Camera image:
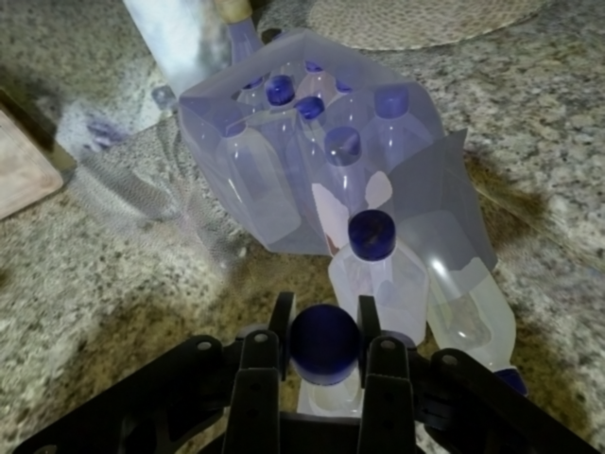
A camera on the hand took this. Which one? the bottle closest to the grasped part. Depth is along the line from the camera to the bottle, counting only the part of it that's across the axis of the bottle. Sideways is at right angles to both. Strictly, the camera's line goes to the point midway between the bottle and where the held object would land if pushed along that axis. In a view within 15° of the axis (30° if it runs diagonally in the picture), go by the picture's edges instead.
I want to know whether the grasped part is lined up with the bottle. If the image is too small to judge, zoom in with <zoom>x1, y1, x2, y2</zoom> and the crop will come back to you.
<zoom>250, 324, 380, 454</zoom>
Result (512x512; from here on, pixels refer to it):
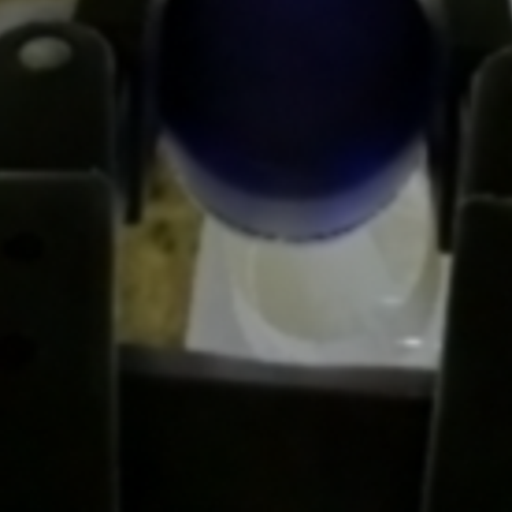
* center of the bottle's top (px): (323, 225)
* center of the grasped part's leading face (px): (292, 106)
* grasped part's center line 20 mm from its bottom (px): (290, 39)
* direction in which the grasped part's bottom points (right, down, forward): [0.06, 0.62, 0.78]
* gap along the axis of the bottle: 22.7 mm
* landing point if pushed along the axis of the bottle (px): (324, 169)
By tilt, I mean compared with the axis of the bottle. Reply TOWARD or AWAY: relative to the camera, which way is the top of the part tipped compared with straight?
TOWARD
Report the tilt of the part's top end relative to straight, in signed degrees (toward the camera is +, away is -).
+5°
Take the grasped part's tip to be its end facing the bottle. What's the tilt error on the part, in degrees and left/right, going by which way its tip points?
8° left
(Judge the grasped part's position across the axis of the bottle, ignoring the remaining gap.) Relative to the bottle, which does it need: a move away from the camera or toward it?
toward
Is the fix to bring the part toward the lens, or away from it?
Toward the lens, 5.9 mm.
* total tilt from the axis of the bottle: 10°
